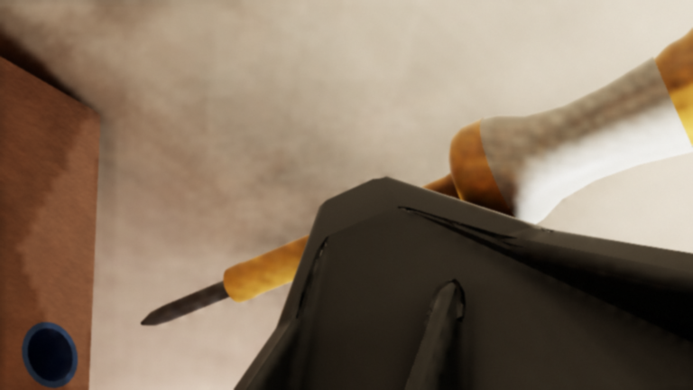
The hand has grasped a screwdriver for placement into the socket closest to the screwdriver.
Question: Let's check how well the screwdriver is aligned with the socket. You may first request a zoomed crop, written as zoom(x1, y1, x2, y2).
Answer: zoom(0, 0, 390, 390)
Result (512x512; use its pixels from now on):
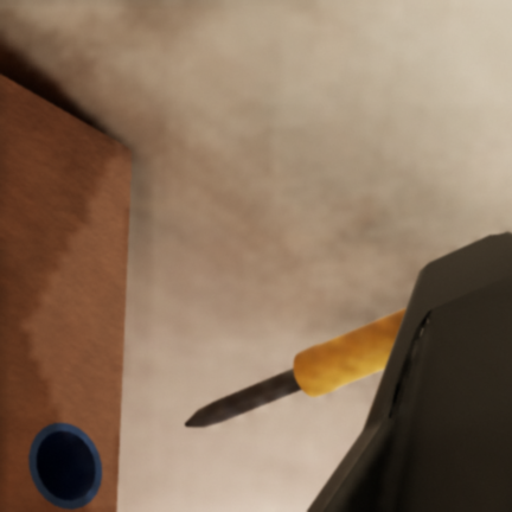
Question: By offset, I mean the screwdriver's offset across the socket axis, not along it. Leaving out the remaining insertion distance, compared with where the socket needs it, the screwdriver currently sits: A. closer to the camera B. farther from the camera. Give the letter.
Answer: B
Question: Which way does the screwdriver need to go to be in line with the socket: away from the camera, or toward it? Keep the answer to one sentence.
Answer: It needs to go toward the camera.
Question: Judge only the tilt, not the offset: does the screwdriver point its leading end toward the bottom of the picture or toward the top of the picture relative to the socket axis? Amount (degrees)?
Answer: 0.0°
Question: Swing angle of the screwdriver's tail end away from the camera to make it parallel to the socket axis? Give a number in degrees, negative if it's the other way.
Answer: -0.1
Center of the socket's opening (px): (66, 465)
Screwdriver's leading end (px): (186, 424)
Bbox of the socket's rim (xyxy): [36, 430, 95, 500]
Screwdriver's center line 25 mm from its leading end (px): (334, 363)
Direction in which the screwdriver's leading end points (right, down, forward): [-0.83, 0.37, 0.41]
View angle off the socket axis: 42.3°
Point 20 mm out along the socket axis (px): (181, 417)
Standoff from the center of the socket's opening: 0.010 m
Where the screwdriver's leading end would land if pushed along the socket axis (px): (136, 445)
